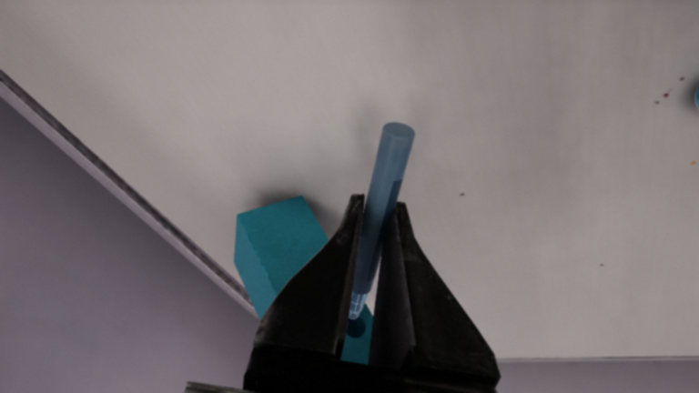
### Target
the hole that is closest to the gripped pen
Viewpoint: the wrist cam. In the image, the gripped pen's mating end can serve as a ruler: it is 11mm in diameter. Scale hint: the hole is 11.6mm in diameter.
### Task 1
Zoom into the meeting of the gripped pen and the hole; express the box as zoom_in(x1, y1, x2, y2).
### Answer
zoom_in(310, 250, 410, 350)
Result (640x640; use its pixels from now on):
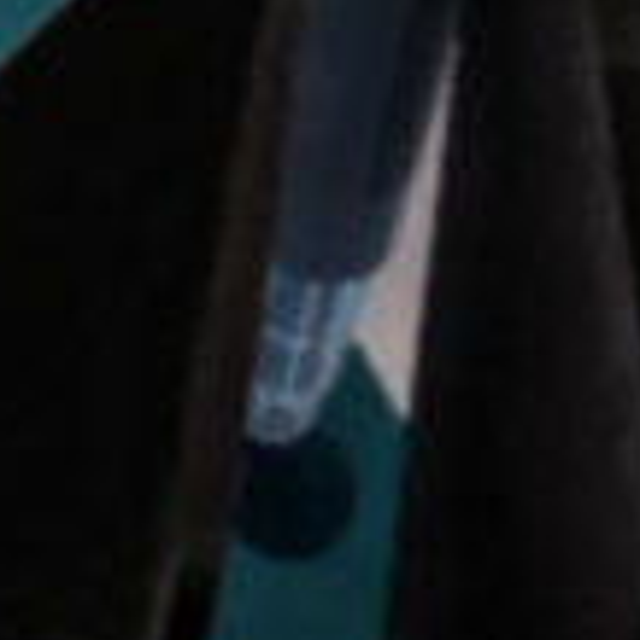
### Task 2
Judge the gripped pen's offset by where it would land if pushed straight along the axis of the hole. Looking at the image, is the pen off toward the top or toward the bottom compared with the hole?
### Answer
It's off toward the top of the image.
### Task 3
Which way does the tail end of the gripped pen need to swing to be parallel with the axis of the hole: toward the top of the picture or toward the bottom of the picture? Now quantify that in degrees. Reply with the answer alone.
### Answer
down, 15°
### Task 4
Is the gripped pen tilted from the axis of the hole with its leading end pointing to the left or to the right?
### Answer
right
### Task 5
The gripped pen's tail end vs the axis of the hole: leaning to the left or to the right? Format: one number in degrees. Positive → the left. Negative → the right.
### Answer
4
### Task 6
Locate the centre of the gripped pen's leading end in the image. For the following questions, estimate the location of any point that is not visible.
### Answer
[258, 462]
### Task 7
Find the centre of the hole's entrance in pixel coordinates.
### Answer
[285, 486]
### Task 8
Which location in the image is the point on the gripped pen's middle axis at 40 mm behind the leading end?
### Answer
[352, 94]
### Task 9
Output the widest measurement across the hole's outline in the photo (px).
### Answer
155 px
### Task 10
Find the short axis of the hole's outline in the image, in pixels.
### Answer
139 px
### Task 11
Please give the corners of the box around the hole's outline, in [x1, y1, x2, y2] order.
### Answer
[211, 414, 358, 561]
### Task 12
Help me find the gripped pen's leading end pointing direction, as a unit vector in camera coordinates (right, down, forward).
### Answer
[-0.16, 0.80, 0.58]
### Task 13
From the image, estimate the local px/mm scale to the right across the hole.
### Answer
12.7
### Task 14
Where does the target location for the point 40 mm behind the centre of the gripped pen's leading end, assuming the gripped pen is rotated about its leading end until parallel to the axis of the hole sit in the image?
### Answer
[407, 232]
